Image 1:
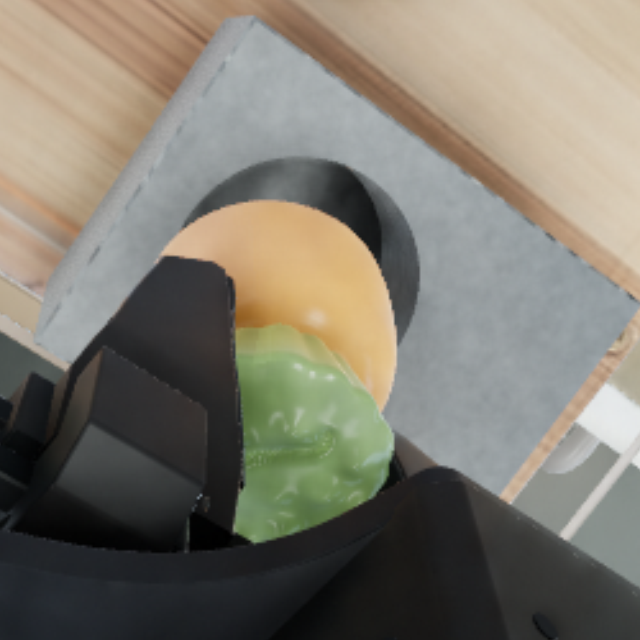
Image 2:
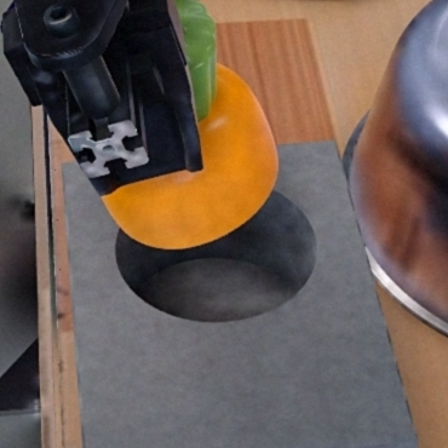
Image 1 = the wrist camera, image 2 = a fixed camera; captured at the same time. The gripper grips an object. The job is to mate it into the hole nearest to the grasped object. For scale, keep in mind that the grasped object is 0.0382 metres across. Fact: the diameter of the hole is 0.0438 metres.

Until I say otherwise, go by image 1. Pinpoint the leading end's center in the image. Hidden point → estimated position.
(266, 307)
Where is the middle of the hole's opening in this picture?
(296, 286)
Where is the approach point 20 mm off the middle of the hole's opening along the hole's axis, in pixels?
(318, 316)
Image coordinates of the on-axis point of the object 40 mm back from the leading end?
(269, 466)
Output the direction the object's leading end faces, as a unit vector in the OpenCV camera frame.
[-0.03, -0.48, 0.88]
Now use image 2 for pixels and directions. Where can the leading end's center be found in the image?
(194, 181)
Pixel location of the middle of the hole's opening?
(216, 246)
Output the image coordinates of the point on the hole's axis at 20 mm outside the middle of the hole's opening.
(216, 180)
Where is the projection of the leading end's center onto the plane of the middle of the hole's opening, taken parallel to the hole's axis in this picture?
(194, 228)
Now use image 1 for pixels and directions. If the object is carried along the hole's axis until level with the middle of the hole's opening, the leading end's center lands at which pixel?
(254, 286)
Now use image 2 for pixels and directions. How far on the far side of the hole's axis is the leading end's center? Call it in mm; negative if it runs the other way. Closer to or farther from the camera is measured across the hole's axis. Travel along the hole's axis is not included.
5.4
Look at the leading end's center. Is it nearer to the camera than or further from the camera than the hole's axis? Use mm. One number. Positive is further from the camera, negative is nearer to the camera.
5.4
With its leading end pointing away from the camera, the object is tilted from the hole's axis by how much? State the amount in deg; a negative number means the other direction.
5
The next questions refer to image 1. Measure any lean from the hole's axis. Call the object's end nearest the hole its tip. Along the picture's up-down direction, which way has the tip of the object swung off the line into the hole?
Upward
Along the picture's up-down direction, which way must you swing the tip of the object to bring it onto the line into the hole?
Downward
